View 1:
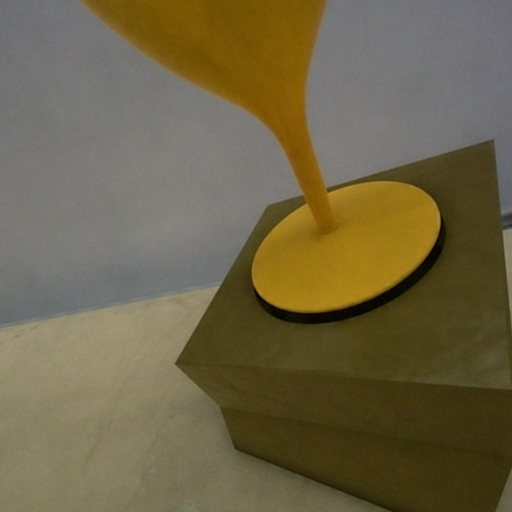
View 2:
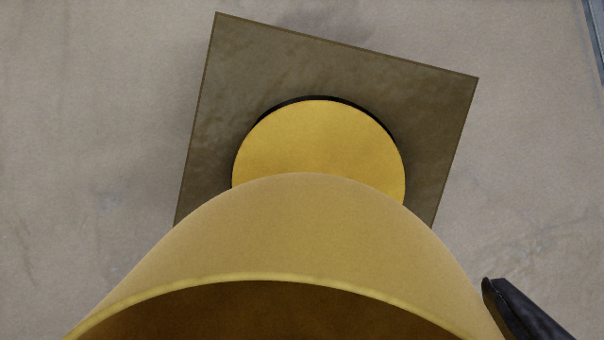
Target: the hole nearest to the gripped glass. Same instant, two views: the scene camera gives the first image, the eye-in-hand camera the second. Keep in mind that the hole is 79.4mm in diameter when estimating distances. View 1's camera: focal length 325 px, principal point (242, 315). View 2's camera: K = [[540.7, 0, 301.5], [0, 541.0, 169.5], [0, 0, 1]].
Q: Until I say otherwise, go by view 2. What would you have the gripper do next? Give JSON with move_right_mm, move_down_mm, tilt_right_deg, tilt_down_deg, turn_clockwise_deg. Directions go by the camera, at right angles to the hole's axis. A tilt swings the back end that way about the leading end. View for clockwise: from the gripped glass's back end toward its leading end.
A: {"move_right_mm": -0.5, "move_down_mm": 0.4, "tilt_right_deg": -1, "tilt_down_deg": -3, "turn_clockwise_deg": 0}
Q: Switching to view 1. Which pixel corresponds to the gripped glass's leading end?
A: (334, 243)
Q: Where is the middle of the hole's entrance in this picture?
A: (336, 252)
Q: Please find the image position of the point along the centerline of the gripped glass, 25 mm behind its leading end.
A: (315, 192)
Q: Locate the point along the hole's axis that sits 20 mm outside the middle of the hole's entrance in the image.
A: (320, 213)
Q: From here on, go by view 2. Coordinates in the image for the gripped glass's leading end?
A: (317, 185)
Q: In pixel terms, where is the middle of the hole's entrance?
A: (317, 183)
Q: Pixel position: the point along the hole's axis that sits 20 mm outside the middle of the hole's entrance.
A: (315, 195)
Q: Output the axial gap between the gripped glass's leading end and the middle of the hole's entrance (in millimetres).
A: 4.4
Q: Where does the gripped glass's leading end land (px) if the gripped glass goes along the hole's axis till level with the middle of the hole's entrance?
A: (318, 183)
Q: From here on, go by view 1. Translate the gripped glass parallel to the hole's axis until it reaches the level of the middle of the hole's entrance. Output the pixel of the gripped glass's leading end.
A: (337, 251)
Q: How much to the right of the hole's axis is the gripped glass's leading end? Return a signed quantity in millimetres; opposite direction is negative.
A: +0.6
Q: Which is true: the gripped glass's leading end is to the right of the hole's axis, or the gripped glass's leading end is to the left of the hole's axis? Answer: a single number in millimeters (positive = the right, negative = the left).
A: +0.6
